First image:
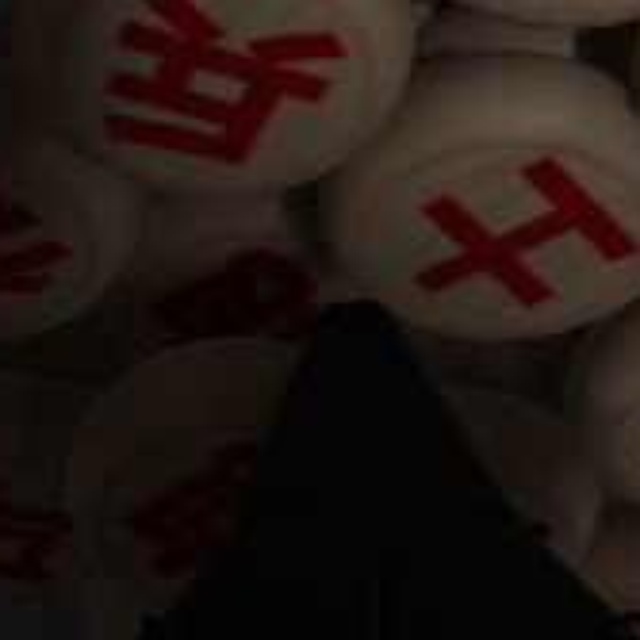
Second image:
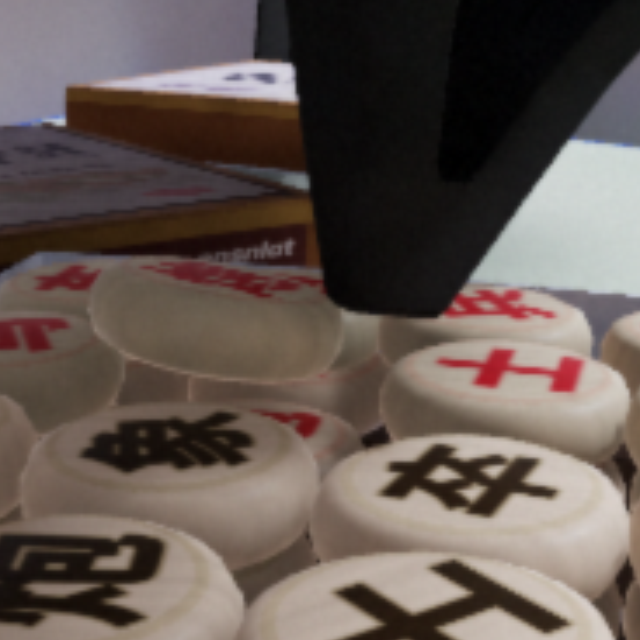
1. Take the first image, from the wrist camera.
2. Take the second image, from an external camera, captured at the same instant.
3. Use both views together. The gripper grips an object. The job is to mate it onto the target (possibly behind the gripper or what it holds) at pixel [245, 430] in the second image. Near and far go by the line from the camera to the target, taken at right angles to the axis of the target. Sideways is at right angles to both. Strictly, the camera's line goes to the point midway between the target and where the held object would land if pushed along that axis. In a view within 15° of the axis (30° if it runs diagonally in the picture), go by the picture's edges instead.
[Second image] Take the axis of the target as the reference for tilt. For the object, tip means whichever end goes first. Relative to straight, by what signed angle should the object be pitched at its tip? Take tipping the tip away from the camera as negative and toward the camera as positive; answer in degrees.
-5.1°

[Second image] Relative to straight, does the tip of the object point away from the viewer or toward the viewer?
toward

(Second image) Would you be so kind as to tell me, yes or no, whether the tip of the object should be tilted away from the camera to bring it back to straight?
Yes

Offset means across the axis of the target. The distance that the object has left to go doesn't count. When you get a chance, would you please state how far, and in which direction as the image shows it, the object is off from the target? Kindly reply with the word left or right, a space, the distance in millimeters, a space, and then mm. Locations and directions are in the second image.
left 3.7 mm

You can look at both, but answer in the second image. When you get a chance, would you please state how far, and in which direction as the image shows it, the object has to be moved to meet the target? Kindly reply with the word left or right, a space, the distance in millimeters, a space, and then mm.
right 3.7 mm

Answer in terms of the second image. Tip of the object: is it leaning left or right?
Left.

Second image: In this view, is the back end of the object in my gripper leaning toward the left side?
No

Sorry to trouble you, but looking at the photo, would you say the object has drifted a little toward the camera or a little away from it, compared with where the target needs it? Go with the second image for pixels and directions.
toward

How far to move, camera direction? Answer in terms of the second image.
1.9 mm away from the camera.
